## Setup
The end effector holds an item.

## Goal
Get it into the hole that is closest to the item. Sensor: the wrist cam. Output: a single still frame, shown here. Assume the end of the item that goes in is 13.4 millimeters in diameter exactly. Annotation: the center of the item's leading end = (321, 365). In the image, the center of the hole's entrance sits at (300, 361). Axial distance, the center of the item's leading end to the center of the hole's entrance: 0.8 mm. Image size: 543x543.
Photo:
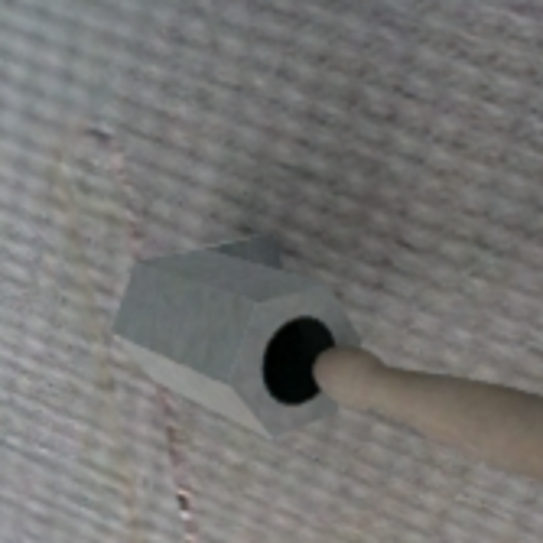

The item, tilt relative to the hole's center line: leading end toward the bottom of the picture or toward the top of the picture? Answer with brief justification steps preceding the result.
Leading end at (321, 365)
50 mm back along its center line: (489, 421)
If it were straight, that would be at (485, 428)
The difference has a component of 7.8 px toward the top of the picture
At about 5.18 px/mm, that's 7.8 / 5.18 = 1.5 mm
Its rear end leans asin(1.5 / 50) = 2° that way, so its leading end points toward the bottom of the picture
Answer: down
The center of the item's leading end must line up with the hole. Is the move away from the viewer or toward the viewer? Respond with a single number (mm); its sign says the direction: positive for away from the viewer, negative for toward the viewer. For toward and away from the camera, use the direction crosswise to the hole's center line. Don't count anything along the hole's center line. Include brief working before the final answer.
Leading end at (321, 365), hole at (300, 361)
Gap along the axis ≈ 0.8 mm
Pushed straight in, it lands at (319, 364)
Its miss has a component of 18.6 px away from the viewer
Scale that way ≈ 3.41 px/mm
Offset = 18.6 / 3.41 = 5.5 mm
Answer: -5.5
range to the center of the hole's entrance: 18.9 cm
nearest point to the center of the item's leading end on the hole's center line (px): (302, 362)
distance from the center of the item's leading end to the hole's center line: 5.5 mm
